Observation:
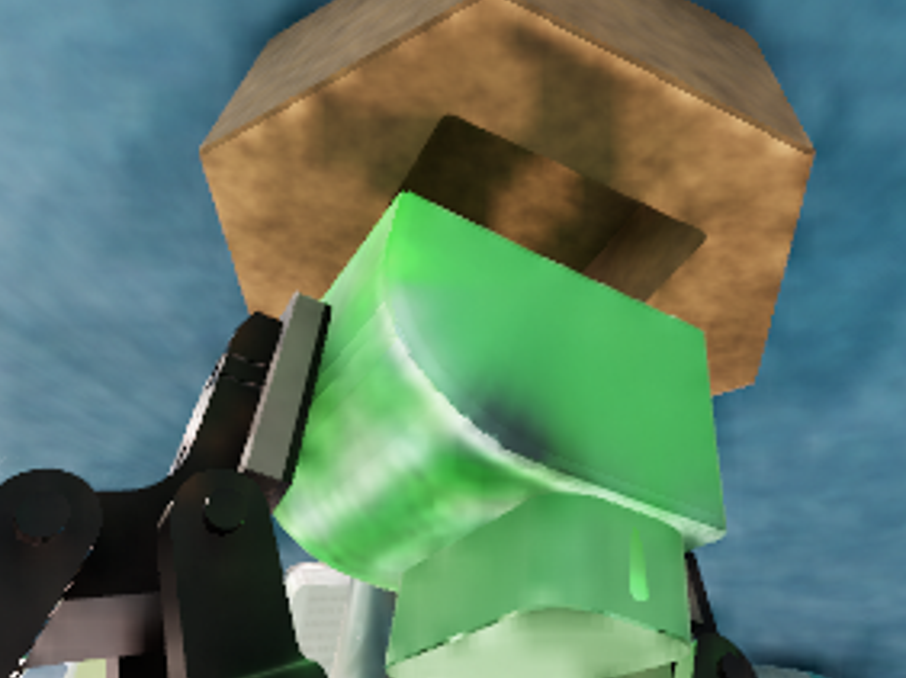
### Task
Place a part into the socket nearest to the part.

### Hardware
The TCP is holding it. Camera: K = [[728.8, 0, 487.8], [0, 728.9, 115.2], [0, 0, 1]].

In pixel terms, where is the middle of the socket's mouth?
[503, 279]
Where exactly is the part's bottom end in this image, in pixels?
[471, 345]
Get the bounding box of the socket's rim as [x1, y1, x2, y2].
[319, 110, 711, 405]
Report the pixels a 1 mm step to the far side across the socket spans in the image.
3.1
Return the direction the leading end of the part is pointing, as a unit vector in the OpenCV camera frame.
[0.11, -0.64, 0.76]
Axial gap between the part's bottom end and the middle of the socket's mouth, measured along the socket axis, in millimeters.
22 mm
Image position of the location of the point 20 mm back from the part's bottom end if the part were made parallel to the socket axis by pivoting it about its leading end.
[463, 438]
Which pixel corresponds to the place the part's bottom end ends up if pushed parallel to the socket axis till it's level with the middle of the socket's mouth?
[477, 267]
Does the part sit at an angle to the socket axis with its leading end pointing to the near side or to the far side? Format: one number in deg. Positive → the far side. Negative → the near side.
-7
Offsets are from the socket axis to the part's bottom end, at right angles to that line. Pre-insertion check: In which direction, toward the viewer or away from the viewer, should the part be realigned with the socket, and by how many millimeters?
Away from the viewer, 3 mm
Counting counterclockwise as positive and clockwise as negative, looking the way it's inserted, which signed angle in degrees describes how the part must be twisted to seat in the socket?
3°
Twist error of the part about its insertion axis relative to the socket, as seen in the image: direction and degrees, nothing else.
clockwise 3°
